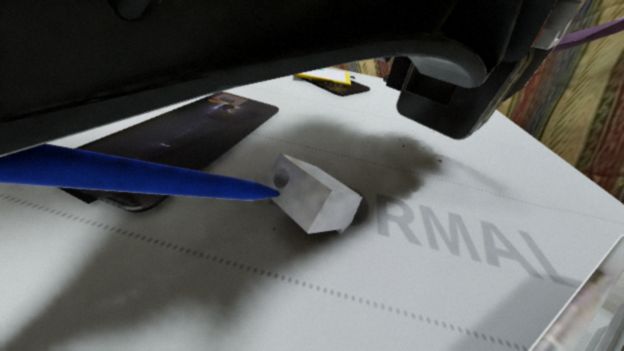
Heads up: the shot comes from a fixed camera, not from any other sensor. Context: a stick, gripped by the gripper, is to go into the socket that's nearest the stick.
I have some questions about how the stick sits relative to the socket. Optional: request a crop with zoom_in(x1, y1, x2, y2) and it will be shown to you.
zoom_in(190, 130, 340, 280)
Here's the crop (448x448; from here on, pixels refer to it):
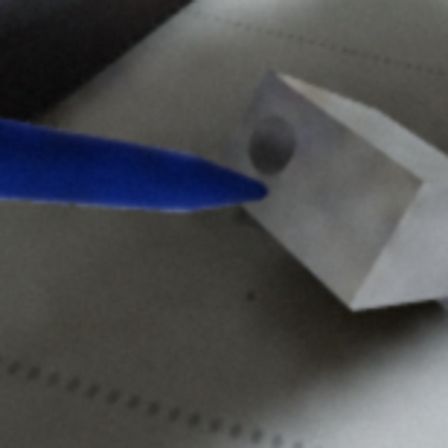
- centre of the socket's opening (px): [271, 145]
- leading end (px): [265, 192]
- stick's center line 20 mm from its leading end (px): [126, 174]
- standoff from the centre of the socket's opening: 5.1 mm

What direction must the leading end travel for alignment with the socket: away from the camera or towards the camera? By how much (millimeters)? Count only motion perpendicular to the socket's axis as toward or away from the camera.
4.9 mm away

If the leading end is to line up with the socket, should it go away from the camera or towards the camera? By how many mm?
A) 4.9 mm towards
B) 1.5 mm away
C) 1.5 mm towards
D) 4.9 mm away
D

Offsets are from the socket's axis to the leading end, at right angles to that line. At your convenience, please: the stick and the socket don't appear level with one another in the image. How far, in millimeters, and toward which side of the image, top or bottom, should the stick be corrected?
Toward the top, 6.0 mm

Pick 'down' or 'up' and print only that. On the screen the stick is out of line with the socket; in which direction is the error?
down

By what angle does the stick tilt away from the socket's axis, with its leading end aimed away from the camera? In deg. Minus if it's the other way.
0
